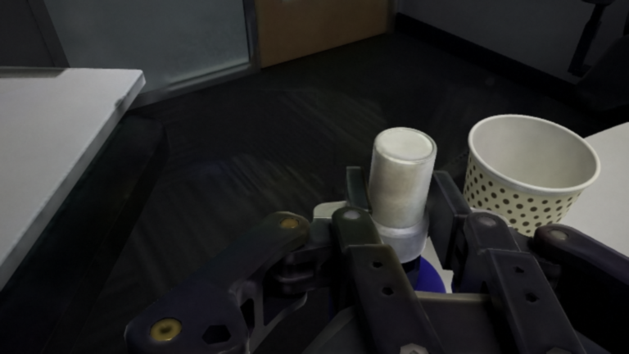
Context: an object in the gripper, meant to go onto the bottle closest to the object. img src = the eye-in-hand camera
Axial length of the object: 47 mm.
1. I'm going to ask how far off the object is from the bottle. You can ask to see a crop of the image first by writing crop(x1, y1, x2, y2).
crop(250, 80, 500, 330)
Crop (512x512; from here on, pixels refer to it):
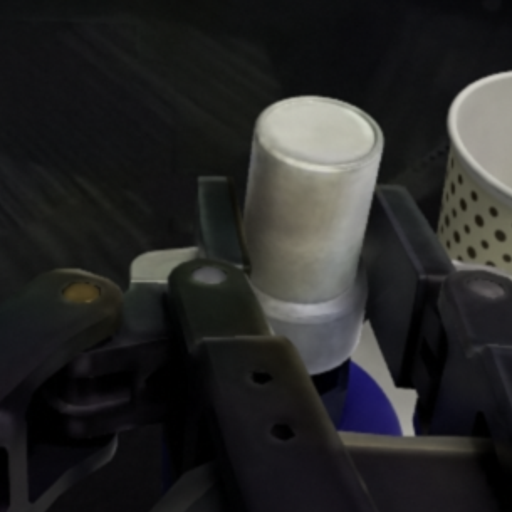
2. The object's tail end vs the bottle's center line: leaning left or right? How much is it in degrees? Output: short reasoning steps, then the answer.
Bottom at (286, 320)
30 mm back along its center line: (306, 206)
If it were straight, that would be at (303, 206)
The difference has a component of 2.8 px right
At about 5.68 px/mm, that's 2.8 / 5.68 = 0.5 mm
Its tail end leans asin(0.5 / 30) = 1° that way, so its bottom points left
=> 1° right
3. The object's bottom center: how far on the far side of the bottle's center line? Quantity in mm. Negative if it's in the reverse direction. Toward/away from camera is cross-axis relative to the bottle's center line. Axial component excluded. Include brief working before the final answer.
Bottom at (286, 320), bottle at (293, 360)
Gap along the axis ≈ 3.2 mm
Pushed straight on, it lands at (285, 331)
Its miss has a component of 27.5 px away from the camera
Scale that way ≈ 3.76 px/mm
Offset = 27.5 / 3.76 = 7.3 mm
=> 7.3
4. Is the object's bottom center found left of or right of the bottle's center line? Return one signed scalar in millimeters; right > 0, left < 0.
-2.4
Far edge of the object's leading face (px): (294, 271)
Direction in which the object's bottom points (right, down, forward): [-0.01, 0.77, 0.64]
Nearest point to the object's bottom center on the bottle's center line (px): (294, 349)
